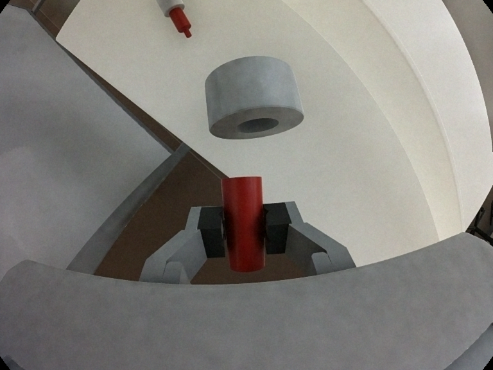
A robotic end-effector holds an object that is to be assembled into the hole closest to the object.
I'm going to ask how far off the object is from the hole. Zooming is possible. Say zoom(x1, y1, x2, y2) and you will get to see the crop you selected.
zoom(140, 90, 360, 310)
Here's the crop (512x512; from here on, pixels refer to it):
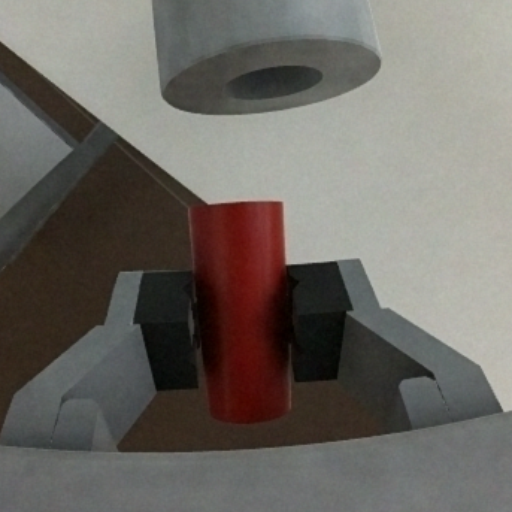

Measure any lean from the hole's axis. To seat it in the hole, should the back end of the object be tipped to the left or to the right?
right

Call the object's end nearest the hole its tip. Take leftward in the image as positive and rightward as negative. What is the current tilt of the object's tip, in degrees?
-4.3°

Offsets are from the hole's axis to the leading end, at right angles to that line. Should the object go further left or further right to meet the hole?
right

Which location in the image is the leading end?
[235, 205]

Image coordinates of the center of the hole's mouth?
[272, 84]

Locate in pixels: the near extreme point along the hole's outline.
[273, 66]

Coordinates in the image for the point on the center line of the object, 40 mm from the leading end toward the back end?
[249, 400]

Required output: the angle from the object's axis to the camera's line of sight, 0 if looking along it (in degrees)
85.8°

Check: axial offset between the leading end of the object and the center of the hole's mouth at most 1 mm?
no

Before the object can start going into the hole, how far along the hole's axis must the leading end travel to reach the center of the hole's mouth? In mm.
24.1 mm

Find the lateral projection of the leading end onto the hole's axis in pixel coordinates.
[291, 198]

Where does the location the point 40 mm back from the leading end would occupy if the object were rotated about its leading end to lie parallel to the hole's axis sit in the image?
[263, 399]

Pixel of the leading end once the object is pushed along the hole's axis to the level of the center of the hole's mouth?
[219, 90]
